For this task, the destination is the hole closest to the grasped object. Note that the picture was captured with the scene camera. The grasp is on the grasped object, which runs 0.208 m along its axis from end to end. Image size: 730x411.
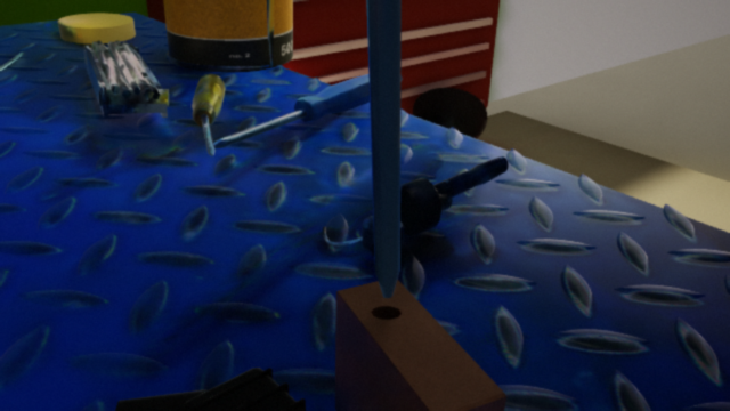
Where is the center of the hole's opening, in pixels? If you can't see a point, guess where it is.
(386, 312)
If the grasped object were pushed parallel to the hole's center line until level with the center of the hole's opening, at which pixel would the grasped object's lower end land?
(387, 312)
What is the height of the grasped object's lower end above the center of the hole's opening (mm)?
5.0 mm
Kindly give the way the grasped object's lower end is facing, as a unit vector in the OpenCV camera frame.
[0.05, 0.79, 0.61]
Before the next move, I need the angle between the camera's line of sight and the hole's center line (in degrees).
54°
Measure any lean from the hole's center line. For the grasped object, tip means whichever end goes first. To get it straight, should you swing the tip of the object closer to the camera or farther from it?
closer
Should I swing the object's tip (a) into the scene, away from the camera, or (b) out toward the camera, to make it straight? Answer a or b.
b
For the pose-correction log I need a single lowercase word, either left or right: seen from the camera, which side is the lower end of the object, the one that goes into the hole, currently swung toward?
right
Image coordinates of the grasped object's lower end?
(388, 296)
